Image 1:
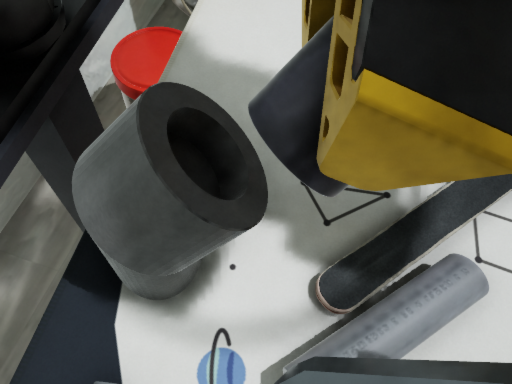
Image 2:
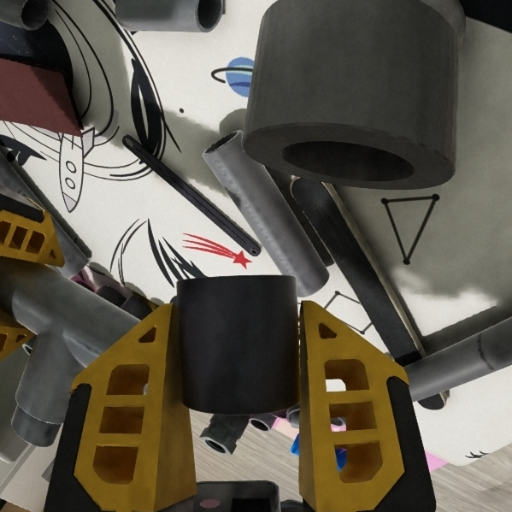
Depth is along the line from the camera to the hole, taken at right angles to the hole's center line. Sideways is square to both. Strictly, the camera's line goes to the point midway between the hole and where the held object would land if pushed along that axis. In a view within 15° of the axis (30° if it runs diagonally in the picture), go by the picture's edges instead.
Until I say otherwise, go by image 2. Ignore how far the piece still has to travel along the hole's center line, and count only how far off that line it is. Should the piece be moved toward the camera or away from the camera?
toward the camera
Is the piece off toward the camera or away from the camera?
away from the camera
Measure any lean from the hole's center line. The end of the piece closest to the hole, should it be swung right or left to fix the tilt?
It should be swung right.
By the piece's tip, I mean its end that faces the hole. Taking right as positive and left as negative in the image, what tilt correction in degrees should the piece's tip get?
11°
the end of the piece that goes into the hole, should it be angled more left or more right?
right
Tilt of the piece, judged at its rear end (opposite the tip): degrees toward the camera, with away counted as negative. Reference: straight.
3°
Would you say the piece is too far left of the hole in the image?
Yes
